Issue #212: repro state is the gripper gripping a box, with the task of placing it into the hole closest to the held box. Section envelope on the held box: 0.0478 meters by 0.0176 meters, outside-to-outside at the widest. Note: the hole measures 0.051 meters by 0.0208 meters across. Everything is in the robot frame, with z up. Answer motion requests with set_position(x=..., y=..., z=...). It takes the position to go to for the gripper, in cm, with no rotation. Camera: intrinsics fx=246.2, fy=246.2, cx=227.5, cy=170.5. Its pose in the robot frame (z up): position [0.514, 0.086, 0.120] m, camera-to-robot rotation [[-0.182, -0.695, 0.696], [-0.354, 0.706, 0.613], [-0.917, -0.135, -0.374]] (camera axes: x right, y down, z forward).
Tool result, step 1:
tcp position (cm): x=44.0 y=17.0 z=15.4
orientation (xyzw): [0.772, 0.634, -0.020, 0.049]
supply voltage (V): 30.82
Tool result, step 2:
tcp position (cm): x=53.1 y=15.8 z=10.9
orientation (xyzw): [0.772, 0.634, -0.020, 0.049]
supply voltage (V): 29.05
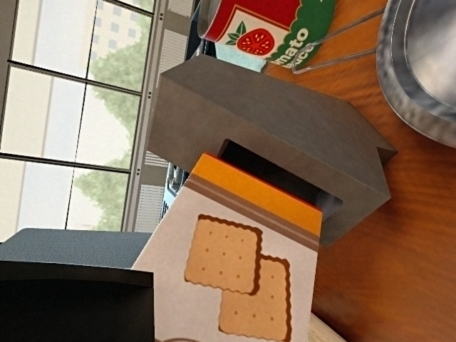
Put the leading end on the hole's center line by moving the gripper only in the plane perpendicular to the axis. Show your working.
Now at x=53.1 y=15.8 z=10.9
Move by x=-0.3 y=-0.1 z=-0.5
x: 53.1 - 0.3 = 52.8
y: 15.8 - 0.1 = 15.7
z: 10.9 - 0.5 = 10.4
Answer: set_position(x=52.8, y=15.7, z=10.4)
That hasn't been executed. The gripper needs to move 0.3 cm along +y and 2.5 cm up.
set_position(x=53.1, y=16.1, z=13.4)
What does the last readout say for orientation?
[0.772, 0.634, -0.020, 0.049]
